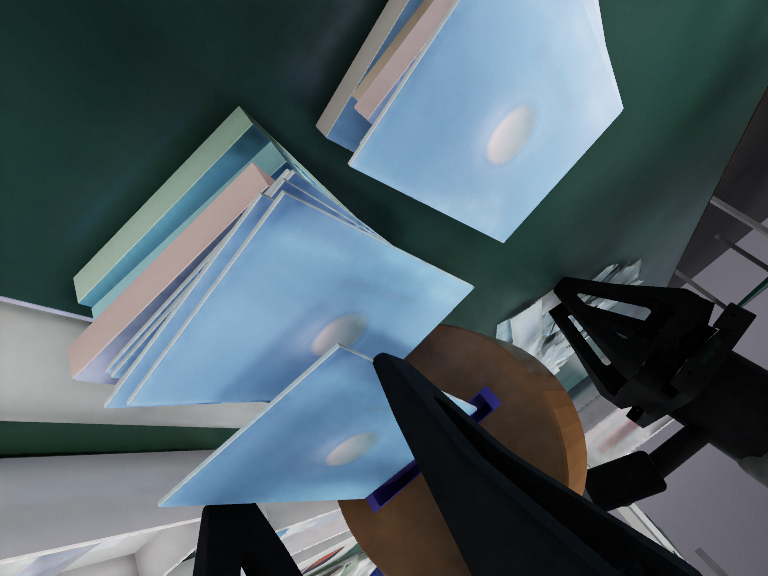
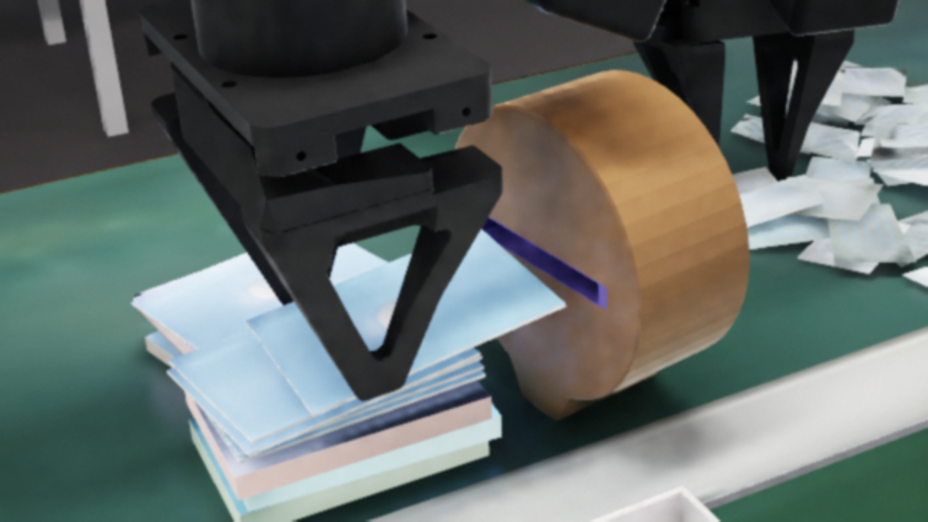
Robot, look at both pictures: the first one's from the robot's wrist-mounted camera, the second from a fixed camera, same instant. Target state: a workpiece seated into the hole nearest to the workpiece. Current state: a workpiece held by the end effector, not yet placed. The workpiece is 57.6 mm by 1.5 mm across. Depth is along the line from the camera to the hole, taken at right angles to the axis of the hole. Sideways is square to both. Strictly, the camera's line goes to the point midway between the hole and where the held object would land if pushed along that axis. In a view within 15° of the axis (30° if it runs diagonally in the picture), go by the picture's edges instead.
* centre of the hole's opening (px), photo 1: (427, 452)
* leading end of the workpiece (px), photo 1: (418, 453)
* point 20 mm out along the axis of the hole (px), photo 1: (402, 459)
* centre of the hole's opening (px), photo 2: (535, 255)
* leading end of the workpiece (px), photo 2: (520, 264)
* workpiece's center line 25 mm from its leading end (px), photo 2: (453, 292)
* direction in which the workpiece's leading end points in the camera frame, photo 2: [0.88, -0.36, 0.32]
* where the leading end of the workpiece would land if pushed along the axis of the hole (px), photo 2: (536, 258)
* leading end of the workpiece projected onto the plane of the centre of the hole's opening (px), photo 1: (426, 451)
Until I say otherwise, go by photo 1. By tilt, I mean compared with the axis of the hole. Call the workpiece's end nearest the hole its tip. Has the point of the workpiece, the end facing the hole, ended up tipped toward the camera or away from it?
Away from it
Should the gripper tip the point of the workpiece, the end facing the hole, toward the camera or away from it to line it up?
Toward the camera
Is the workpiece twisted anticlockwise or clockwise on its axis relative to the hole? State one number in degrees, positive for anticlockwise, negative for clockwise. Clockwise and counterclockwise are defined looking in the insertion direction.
-1
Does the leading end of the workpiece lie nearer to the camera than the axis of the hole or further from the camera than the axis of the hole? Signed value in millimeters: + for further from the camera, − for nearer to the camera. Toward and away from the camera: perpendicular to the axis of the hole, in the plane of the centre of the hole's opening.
0.6
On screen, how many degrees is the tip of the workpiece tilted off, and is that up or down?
9°, down
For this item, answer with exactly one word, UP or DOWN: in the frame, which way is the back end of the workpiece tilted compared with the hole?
UP
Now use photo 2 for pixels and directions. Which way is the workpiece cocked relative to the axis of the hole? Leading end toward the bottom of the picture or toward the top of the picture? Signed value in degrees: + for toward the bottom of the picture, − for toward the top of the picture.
-1
